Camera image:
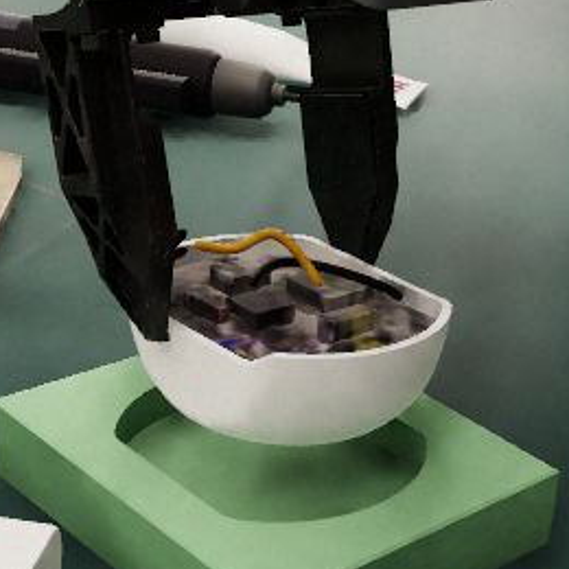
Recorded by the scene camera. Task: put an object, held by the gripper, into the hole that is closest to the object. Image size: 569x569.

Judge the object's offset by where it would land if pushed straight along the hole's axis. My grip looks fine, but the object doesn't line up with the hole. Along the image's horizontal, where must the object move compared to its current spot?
To the left of it.
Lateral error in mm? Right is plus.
3 mm
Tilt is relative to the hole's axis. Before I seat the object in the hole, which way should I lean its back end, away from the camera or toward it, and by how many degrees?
Toward the camera, by 2.7 degrees.
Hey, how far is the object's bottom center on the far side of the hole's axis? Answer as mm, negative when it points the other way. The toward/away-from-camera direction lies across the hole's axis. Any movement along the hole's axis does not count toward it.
4
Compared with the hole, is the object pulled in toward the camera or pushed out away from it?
Pushed out
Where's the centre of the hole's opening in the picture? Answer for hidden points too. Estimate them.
(273, 436)
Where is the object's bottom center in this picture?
(284, 392)
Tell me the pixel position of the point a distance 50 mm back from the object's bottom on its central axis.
(295, 208)
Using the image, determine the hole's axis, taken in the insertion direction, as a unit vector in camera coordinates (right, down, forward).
[-0.10, 0.85, 0.52]
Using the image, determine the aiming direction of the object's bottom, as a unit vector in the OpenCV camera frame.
[-0.10, 0.87, 0.48]
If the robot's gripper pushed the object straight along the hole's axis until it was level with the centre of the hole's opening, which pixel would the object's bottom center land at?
(283, 429)
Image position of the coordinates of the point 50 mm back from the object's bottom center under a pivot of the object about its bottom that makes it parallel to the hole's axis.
(293, 212)
